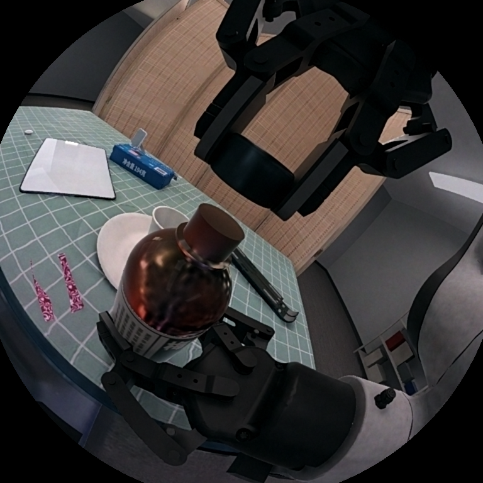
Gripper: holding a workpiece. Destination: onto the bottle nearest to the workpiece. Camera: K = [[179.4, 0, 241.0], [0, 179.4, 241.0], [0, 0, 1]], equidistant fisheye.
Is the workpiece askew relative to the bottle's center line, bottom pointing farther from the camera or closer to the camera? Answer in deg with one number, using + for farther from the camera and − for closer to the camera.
3

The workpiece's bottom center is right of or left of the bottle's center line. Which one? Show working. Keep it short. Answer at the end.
Bottom at [241, 184], bottle at [222, 220]
Gap along the axis ≈ 18.1 mm
Pushed straight on, it lands at [216, 217]
Its miss has a component of 6.7 px left
Scale that way ≈ 2.25 px/mm
Offset = 6.7 / 2.25 = 3.0 mm
So: left

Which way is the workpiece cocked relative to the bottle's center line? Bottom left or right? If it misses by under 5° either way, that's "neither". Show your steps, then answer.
Bottom at [241, 184]
10 mm back along its center line: [256, 165]
If it were straight, that would be at [257, 165]
The difference has a component of 0.7 px left
At about 2.51 px/mm, that's 0.7 / 2.51 = 0.3 mm
Its top leans asin(0.3 / 10) = 2° that way, so its bottom points right
So: neither

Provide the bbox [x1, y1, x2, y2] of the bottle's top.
[198, 203, 244, 240]

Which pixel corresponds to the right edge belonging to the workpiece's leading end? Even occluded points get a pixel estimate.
[271, 207]

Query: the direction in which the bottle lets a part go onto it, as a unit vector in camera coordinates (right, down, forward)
[-0.61, 0.70, 0.38]

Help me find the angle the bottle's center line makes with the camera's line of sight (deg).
69

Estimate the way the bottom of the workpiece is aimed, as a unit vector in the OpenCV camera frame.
[-0.58, 0.69, 0.43]

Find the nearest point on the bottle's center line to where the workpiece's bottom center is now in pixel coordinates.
[247, 188]

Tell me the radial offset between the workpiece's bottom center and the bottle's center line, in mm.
3.4
